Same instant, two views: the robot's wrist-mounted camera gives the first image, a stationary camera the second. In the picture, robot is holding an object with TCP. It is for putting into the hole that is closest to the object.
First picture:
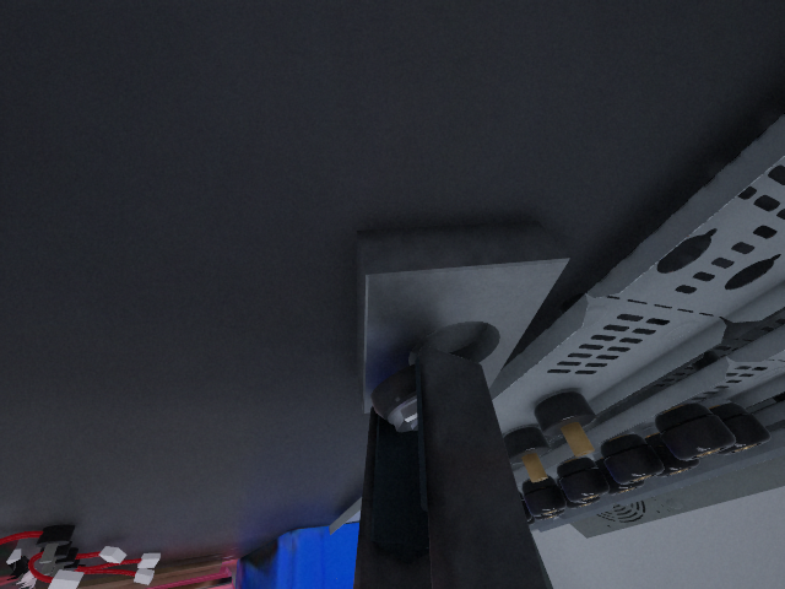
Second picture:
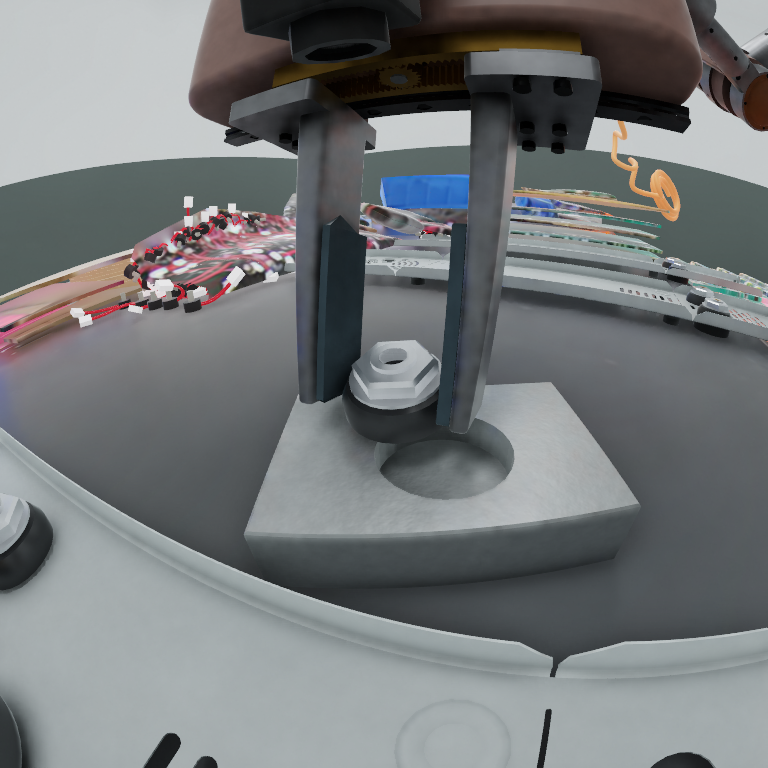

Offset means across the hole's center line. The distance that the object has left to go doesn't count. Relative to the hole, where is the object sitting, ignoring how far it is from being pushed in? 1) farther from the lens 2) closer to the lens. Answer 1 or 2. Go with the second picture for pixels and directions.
1
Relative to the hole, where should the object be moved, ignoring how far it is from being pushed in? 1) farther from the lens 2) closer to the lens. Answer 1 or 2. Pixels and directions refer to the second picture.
2
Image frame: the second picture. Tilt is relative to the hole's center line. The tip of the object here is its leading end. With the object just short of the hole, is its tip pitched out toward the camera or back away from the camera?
Back away from the camera
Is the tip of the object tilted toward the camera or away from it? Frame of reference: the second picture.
away
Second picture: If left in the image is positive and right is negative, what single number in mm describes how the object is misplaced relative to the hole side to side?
+11 mm
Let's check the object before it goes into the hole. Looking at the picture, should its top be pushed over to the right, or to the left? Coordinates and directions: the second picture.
Right
